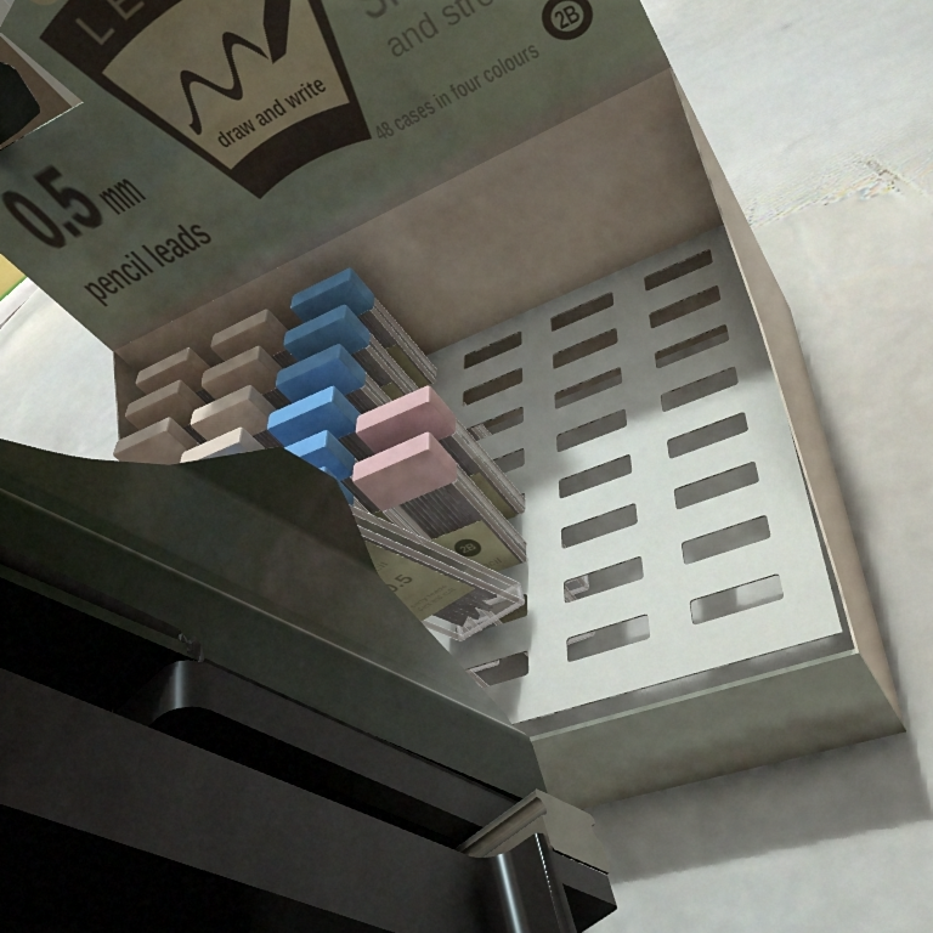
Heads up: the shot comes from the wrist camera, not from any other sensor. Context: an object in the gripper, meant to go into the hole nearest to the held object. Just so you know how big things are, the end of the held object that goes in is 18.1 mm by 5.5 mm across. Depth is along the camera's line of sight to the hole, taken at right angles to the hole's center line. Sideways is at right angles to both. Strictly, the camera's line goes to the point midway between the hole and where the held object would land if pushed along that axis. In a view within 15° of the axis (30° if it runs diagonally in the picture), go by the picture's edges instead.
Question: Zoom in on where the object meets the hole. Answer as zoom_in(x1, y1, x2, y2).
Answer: zoom_in(340, 430, 590, 680)
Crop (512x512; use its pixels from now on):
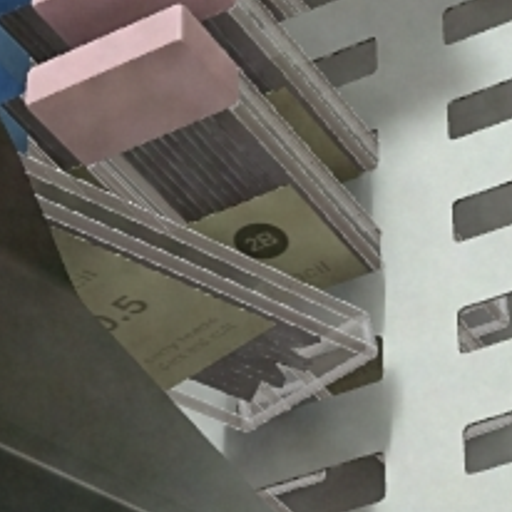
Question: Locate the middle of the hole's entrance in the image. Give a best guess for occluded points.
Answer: (308, 380)
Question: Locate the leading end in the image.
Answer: (308, 373)
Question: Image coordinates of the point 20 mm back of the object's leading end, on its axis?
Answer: (178, 319)
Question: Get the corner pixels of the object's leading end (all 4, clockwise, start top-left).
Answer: (237, 389), (370, 309), (383, 357), (247, 436)
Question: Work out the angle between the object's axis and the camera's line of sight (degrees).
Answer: 42
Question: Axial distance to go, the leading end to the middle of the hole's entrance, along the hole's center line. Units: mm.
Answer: 3.2 mm
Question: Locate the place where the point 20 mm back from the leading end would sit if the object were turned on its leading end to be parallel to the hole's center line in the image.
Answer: (205, 268)
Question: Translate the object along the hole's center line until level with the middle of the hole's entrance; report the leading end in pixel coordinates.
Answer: (324, 389)
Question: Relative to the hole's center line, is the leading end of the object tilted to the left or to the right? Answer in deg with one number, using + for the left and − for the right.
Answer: -15
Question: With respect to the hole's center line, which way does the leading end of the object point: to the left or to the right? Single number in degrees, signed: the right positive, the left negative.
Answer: 15
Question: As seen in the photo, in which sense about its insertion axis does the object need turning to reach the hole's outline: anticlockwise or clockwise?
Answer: clockwise
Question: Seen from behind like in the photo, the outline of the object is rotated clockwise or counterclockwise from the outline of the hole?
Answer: counterclockwise
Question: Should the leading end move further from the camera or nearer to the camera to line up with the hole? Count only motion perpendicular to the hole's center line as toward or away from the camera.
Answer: further
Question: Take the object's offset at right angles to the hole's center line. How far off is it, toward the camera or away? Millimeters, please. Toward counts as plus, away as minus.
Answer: +2.4 mm
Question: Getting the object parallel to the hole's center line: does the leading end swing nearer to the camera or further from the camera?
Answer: nearer
